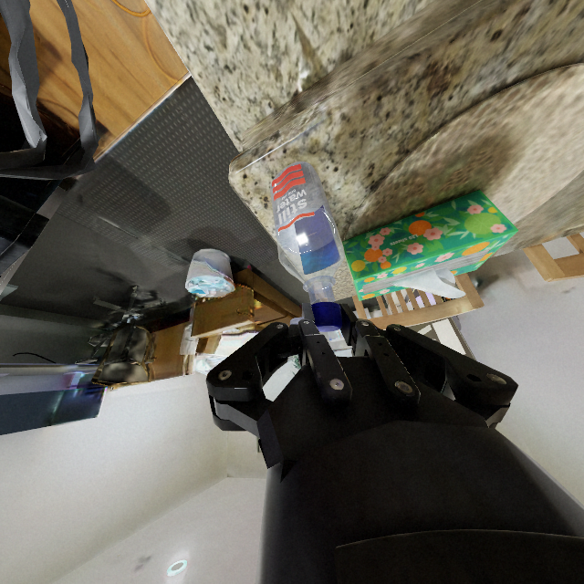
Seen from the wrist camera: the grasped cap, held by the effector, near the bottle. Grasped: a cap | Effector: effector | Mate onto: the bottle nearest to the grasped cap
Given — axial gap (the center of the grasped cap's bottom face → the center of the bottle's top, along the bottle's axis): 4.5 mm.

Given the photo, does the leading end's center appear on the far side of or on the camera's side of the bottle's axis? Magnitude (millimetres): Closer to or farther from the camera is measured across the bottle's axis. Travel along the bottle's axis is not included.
Unclear from this view: probably between 3 mm to the camera's side and 8 mm to the far side. I'd look again from closer, or from another side.
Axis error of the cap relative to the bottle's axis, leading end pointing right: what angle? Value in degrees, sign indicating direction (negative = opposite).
9.2
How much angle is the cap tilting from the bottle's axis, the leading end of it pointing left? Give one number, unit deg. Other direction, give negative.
-9.2
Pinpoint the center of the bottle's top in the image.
(323, 302)
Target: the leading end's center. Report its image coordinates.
(324, 307)
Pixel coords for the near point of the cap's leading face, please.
(323, 301)
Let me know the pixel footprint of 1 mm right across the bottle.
1.1
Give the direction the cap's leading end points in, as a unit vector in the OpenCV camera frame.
[0.02, -0.90, 0.43]
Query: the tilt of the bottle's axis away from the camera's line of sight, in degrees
69.1
